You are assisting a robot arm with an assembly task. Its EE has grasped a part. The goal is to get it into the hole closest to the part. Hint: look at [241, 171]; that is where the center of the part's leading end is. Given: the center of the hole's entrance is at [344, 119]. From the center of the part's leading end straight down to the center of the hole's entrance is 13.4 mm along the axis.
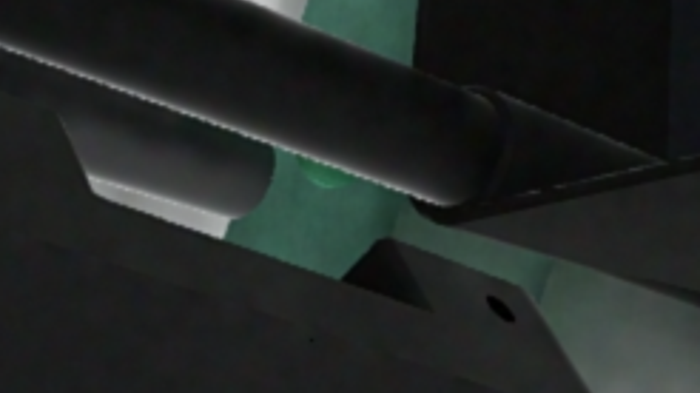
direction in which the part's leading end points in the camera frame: [0.74, 0.24, 0.63]

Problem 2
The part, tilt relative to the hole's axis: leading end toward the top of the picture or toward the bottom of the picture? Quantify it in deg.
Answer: up, 1°

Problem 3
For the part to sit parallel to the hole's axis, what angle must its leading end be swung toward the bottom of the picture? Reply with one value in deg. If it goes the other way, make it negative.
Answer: 1
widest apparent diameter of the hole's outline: 142 px
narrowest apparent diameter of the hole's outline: 95 px

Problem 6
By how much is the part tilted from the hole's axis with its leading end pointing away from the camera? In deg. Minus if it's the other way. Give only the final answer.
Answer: 3
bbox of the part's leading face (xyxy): [206, 122, 278, 220]
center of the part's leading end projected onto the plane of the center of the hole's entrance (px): [317, 197]

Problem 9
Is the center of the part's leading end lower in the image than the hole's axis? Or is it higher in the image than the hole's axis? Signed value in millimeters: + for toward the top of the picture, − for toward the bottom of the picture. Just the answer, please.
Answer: -10.7

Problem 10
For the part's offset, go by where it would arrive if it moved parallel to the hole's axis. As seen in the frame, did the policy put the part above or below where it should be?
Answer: Below
